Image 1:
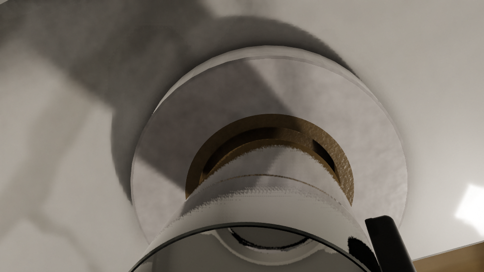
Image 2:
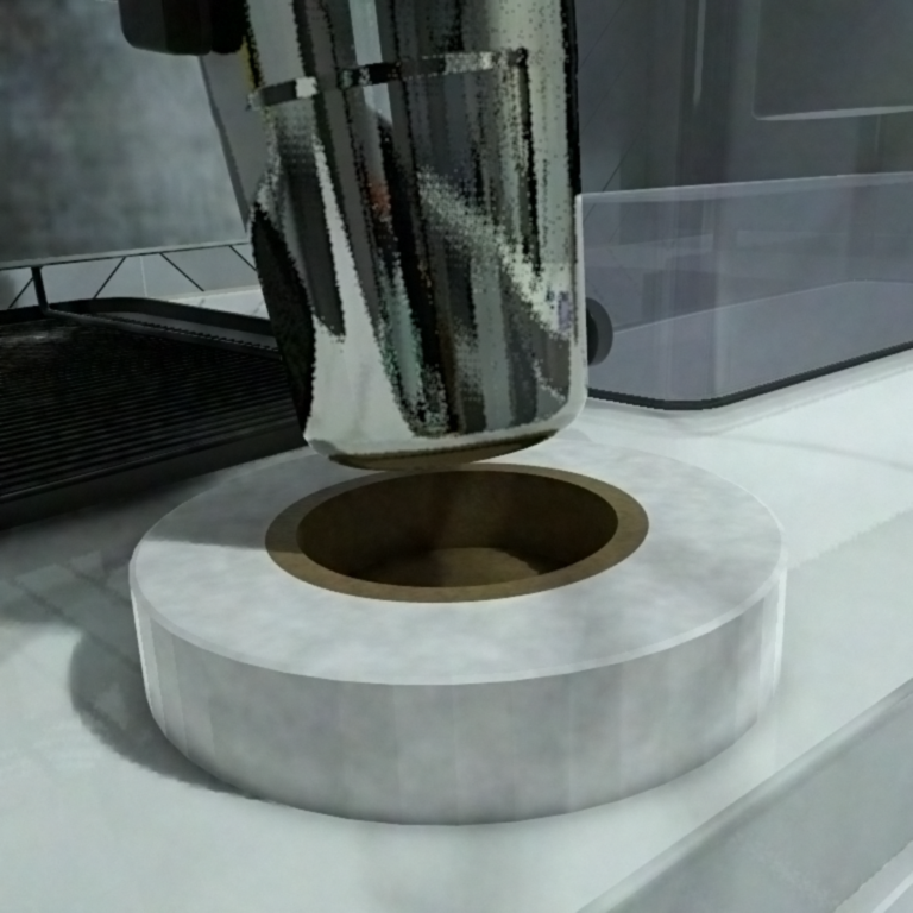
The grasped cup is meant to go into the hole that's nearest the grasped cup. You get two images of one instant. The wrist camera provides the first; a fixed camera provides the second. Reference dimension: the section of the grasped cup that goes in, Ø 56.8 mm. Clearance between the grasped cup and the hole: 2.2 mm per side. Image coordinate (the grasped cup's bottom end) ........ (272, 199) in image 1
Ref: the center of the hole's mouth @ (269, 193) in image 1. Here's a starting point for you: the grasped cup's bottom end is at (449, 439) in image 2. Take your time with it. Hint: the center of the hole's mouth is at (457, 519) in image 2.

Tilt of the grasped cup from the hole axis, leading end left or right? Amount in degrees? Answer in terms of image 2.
6° right
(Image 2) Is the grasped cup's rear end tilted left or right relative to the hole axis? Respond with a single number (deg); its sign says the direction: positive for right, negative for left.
-6
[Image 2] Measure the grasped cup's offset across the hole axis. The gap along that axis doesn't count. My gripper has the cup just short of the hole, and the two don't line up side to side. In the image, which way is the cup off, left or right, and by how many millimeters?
Left, 0.7 mm
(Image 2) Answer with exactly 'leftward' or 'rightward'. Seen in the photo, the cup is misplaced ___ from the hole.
leftward
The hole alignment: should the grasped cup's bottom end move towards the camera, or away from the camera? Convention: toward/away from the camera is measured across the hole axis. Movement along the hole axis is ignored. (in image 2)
Towards
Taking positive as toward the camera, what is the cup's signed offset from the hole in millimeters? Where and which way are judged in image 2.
-4.6 mm
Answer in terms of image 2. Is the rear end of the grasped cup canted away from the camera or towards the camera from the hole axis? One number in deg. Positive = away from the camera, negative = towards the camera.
3
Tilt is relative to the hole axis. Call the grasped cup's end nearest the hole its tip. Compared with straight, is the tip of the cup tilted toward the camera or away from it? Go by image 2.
The tip is tilted 3° toward the camera.
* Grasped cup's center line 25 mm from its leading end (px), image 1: (269, 227)
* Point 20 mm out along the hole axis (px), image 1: (270, 216)
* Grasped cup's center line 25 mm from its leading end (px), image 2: (430, 307)
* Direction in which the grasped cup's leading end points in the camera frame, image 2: [0.14, 0.96, 0.24]
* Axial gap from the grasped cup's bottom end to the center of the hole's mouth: 14.6 mm
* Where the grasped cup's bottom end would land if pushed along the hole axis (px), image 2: (453, 511)
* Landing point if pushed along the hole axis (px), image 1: (271, 184)
